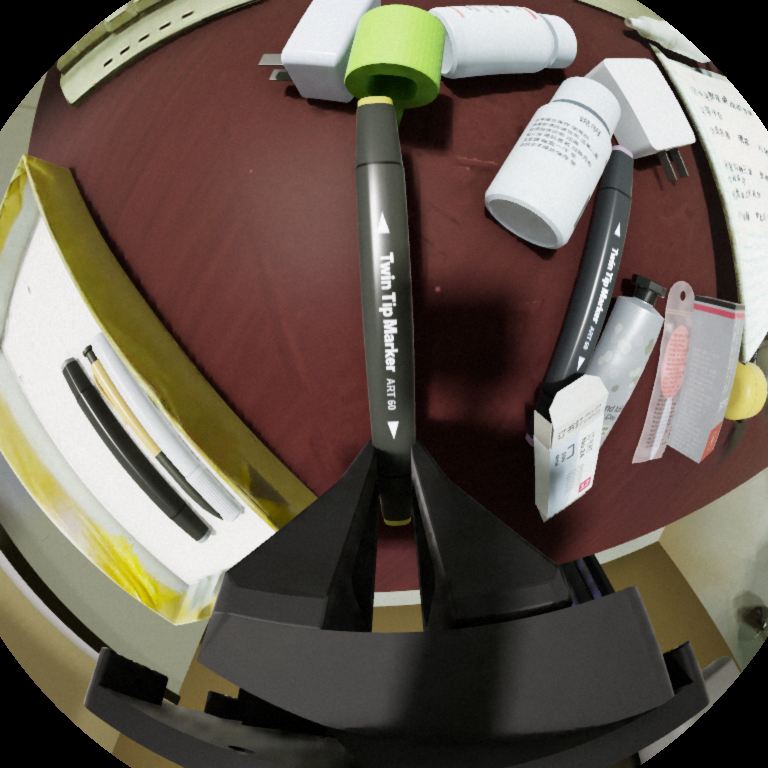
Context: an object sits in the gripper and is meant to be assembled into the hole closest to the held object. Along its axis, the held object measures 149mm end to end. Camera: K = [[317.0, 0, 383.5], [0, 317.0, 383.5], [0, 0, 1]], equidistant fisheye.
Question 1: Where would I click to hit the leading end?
(375, 103)
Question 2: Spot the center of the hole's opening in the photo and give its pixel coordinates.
(391, 88)
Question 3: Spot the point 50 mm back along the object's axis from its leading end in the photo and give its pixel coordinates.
(384, 247)
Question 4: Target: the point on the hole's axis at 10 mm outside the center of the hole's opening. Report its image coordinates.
(387, 112)
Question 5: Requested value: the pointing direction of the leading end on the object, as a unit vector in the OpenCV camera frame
[-0.06, -0.95, -0.32]
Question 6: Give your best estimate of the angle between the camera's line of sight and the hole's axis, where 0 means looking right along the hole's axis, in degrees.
57 degrees
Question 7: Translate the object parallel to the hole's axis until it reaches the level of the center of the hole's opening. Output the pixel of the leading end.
(377, 92)
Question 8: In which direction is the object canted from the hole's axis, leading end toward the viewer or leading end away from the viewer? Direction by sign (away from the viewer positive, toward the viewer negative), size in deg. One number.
2
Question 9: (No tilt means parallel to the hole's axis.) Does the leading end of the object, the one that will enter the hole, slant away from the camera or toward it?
away
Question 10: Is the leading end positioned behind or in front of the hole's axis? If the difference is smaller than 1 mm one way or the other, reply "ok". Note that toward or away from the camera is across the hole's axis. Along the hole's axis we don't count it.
Behind
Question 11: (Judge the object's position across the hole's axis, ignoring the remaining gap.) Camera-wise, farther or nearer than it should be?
Farther
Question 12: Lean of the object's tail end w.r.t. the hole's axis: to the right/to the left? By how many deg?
Right, 10 degrees
